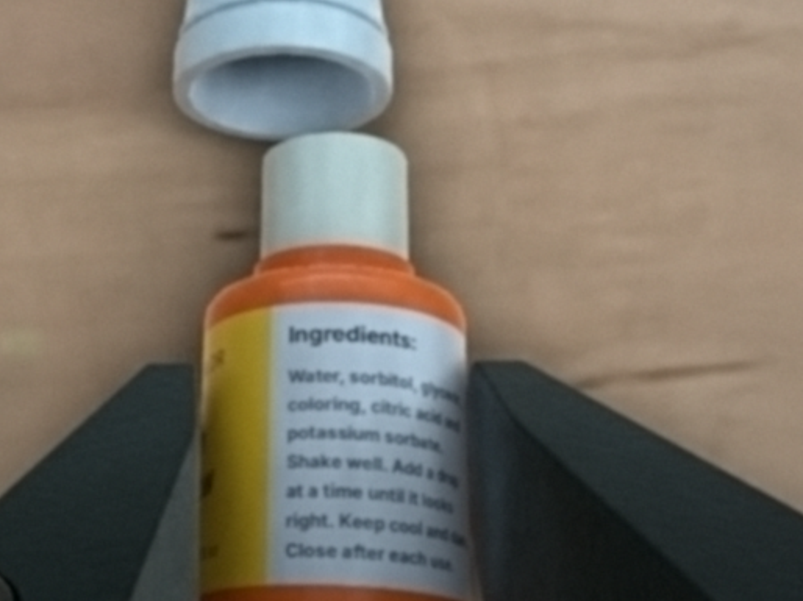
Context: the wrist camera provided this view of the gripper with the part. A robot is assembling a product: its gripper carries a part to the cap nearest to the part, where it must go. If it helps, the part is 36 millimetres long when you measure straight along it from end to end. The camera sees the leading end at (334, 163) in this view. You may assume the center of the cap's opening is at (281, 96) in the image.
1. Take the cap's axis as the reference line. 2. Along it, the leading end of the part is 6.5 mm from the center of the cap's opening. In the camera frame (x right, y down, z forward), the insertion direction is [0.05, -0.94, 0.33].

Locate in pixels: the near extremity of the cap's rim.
(280, 53)
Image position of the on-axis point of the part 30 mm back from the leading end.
(332, 557)
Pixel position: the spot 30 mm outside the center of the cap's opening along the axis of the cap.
(275, 470)
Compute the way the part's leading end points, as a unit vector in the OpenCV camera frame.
[0.05, -0.94, 0.35]
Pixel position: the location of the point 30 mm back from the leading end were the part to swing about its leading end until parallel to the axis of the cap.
(332, 558)
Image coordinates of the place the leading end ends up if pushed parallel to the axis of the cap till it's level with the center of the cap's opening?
(334, 86)
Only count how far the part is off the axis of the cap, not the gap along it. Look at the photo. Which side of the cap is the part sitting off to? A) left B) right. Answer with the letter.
B
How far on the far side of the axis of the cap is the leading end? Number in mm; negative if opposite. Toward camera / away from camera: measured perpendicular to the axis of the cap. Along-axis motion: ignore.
-2
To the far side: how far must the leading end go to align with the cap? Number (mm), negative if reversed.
2
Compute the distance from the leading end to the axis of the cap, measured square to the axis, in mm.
4 mm
